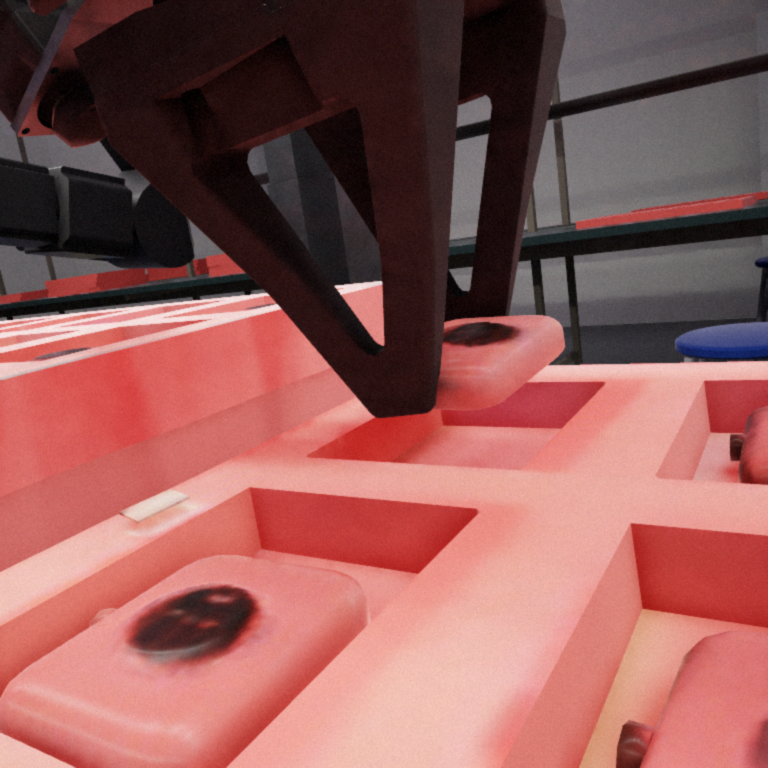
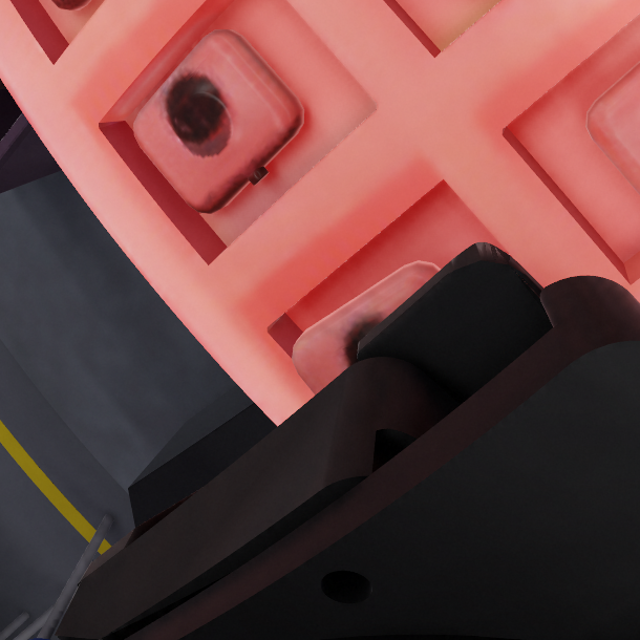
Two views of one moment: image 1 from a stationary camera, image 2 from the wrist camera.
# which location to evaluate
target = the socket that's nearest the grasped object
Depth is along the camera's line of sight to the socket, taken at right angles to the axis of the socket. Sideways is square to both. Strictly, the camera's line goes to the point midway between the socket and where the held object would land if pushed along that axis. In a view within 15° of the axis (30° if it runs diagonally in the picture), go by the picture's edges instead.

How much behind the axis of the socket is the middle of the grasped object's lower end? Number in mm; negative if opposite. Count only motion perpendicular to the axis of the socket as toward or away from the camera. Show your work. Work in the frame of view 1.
View 1: leading end at (468, 376), socket at (467, 416)
View 2: leading end at (398, 354), socket at (413, 331)
Let g be the gap along the axis, d the offset away from view 1's camera, and s the offset to the right in view 1
s ≈ 1.2 mm
In view 1 it looks 9.1 mm out along the axis: 0.96 g + 0.27 d = 9.1
In view 2 it looks 6.3 mm out along the axis: 0.44 g + 0.9 d - 0.05 s = 6.3
Solving: g = 8.7 mm, d = 2.8 mm
Final answer: 2.8
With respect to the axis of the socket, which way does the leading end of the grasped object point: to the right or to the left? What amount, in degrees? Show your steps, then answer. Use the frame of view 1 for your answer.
Leading end at (468, 376)
10 mm back along its center line: (460, 334)
If it were straight, that would be at (463, 333)
The difference has a component of 2.6 px to the left
At about 4.48 px/mm, that's 2.6 / 4.48 = 0.6 mm
Its rear end leans asin(0.6 / 10) = 3° that way, so its leading end points to the right
Final answer: right, 3°
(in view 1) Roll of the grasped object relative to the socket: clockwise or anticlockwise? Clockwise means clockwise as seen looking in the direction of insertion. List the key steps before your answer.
Across its leading end, its midline runs from (407, 375) to (538, 377)
Matched to the socket, that would run from (403, 378) to (541, 374)
So it's rolled about 6° clockwise
Final answer: clockwise
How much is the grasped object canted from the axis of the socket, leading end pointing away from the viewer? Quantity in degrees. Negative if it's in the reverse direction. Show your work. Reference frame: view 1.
If it were straight, the grasped object would be seen about 78° from end-on
It's seen about 73° from end-on
Its rear end leans 78 - 73 = 5° toward the viewer, so its leading end points away from the viewer
Final answer: 5
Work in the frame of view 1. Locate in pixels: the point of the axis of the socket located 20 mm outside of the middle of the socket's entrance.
(457, 330)
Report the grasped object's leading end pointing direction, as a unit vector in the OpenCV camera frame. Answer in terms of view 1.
[0.21, 0.94, 0.29]
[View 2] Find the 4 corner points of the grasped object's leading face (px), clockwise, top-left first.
(286, 341), (428, 247), (514, 363), (373, 447)
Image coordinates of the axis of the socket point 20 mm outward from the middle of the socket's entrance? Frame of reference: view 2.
(399, 369)
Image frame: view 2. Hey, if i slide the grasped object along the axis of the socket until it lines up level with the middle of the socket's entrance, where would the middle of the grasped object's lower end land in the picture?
(405, 339)
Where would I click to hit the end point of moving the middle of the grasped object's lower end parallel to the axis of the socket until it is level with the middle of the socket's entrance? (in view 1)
(472, 412)
